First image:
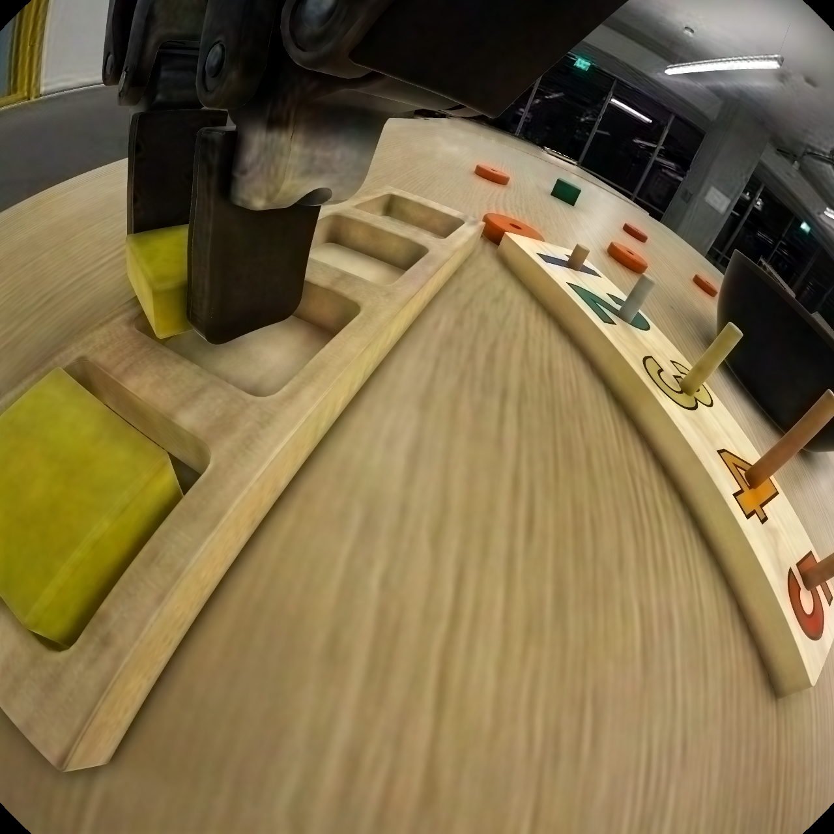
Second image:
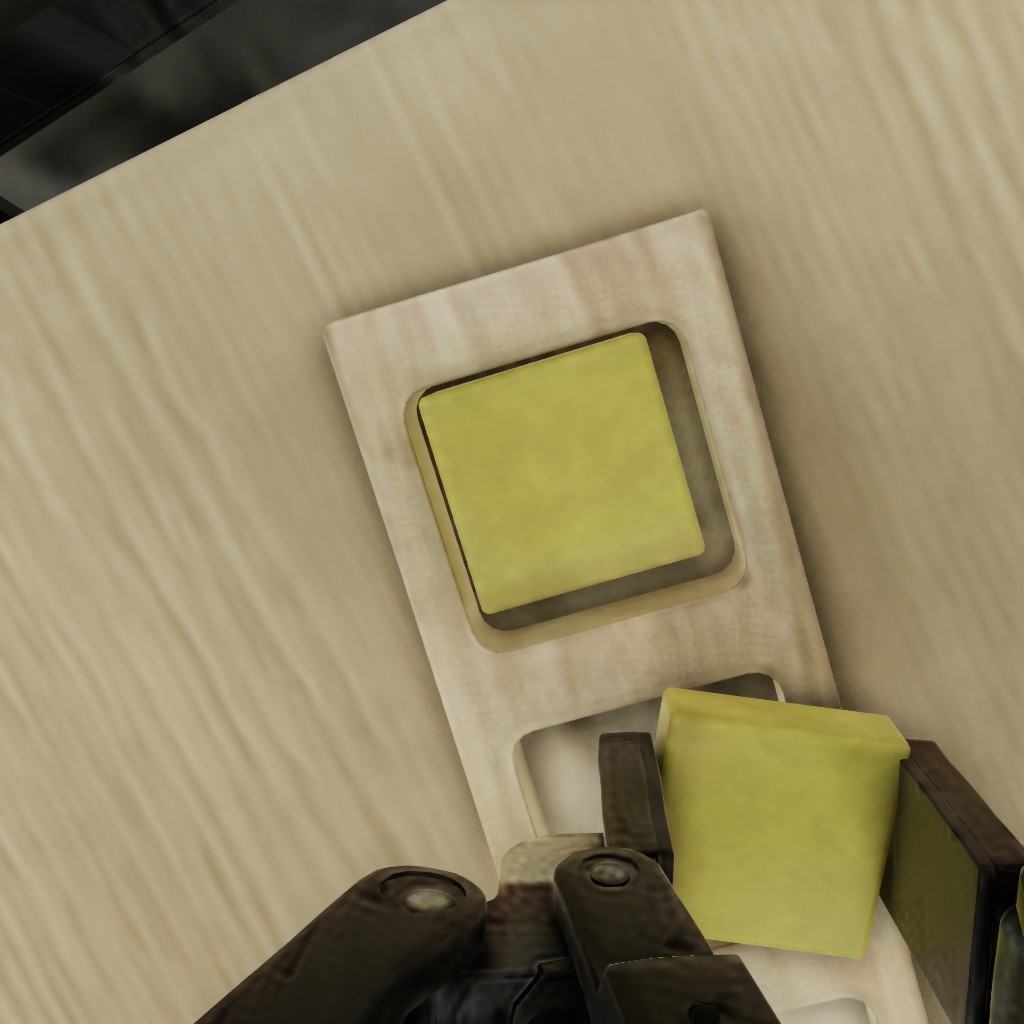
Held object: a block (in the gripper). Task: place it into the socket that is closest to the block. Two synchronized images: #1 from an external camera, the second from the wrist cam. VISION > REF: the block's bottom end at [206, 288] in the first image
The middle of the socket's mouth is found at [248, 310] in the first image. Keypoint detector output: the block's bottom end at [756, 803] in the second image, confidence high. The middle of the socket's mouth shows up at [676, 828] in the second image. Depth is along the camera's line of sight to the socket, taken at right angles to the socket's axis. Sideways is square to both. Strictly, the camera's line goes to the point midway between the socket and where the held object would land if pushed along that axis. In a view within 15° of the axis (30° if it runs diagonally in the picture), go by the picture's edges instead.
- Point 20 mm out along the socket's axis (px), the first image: [253, 223]
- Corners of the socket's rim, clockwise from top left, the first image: [124, 322], [240, 254], [367, 306], [266, 403]
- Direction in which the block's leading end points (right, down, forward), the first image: [-0.29, 0.71, 0.65]
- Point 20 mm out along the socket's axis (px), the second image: [689, 893]
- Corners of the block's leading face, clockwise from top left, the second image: [663, 683], [890, 713], [846, 918], [628, 890]
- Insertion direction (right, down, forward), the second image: [0.06, -0.15, 0.99]
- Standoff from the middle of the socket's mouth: 1.9 mm
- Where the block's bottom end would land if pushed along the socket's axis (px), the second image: [754, 798]
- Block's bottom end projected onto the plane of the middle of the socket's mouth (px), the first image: [206, 295]

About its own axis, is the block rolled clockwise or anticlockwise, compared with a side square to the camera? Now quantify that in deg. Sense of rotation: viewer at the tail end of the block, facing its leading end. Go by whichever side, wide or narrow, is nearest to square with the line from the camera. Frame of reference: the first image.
Anticlockwise, 20°

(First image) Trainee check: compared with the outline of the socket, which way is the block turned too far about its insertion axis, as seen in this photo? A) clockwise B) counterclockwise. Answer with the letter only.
A

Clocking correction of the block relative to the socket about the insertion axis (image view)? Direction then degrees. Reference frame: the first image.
CCW 24 deg

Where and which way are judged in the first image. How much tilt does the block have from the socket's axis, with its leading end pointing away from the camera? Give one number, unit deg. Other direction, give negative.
-4

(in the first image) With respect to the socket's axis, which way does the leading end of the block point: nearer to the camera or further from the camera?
Nearer

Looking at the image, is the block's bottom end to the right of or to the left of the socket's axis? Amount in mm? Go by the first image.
Left, 9.5 mm

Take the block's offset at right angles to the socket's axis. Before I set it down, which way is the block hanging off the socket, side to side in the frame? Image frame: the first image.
Left

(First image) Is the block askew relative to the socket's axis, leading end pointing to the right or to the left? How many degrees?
Left, 2°

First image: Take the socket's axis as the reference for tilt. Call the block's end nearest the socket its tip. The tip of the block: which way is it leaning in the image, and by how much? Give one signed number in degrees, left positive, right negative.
2°

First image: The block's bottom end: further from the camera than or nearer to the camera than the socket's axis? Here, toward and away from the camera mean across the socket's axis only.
Further

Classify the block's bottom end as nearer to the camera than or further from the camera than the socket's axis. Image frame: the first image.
Further
